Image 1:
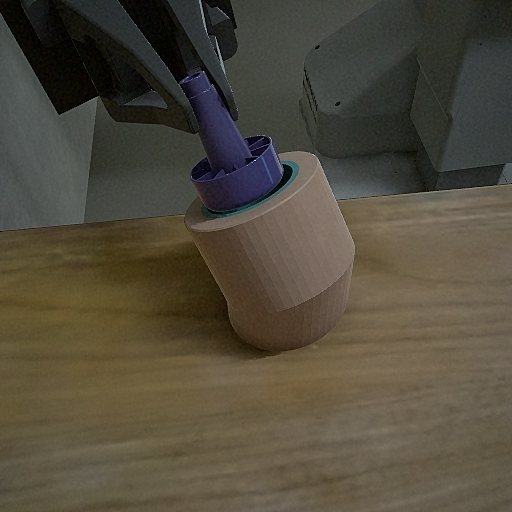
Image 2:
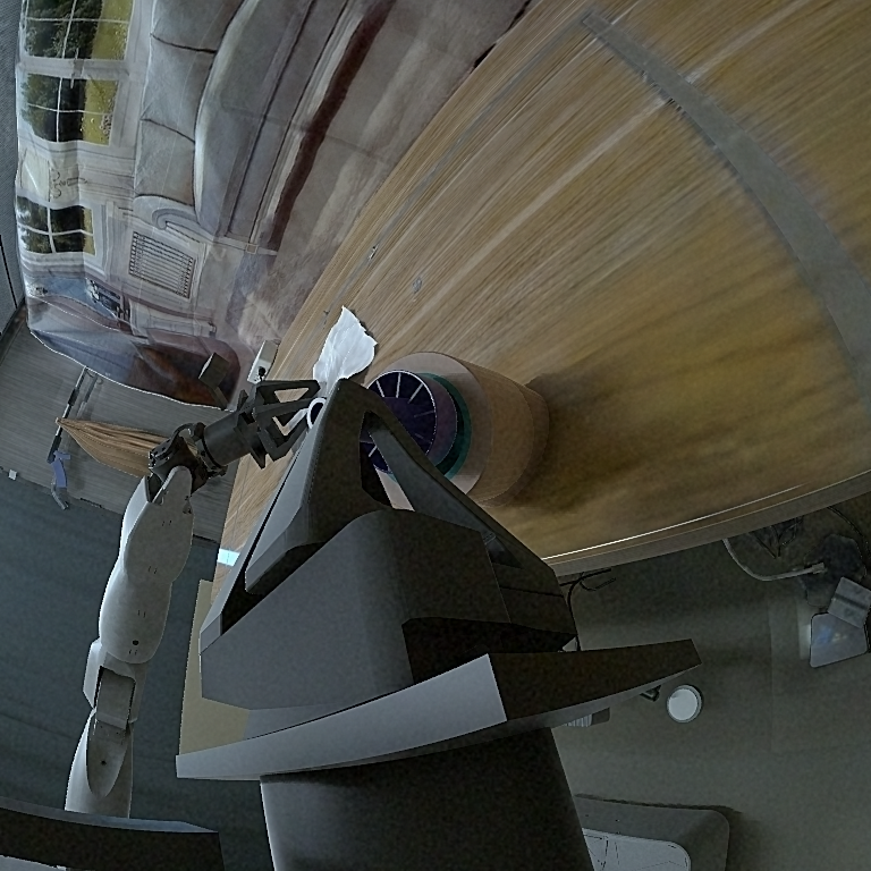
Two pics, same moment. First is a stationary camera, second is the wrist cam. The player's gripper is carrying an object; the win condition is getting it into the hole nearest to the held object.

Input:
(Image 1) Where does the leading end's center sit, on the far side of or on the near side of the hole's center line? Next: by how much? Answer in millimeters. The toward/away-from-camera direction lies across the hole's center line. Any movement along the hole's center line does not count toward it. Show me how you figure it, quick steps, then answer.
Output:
Image 1: leading end at x=245, y=190, hole at x=249, y=188
Image 2: leading end at x=418, y=424, hole at x=418, y=431
Let g be the gap along the axis, d the offset away from image 1's camera, and s the offset to the right in image 1
s ≈ -1.8 mm
In image 1 it looks -0.1 mm out along the axis: 0.94 g + 0.34 d = -0.1
In image 2 it looks -2.8 mm across the axis (down is positive): 0.87 d + 0.49 s = -2.8
Solving: g = 0.7 mm, d = -2.2 mm
=> near side, 2.2 mm
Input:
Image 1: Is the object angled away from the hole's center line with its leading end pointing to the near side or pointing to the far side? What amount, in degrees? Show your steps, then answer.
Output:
Leading end at x=245, y=190
30 mm back along its center line: x=214, y=124
If it were straight, that would be at x=213, y=124
The difference has a component of 0.3 px to the near side
At about 0.61 px/mm, that's 0.3 / 0.61 = 0.5 mm
Its rear end leans asin(0.5 / 30) = 1° that way, so its leading end points to the far side
=> far side, 1°
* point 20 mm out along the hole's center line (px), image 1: x=228, y=145
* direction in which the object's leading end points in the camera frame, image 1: [0.40, 0.80, 0.44]
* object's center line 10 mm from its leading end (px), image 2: x=402, y=422
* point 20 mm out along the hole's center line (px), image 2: x=385, y=430
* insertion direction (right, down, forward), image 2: [0.53, 0.02, 0.85]
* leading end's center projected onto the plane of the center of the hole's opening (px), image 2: x=419, y=424
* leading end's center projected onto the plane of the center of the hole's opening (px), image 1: x=246, y=191
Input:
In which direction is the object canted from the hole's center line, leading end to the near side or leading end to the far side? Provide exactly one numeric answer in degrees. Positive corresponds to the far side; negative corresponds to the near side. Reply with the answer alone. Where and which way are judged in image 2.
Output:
-1
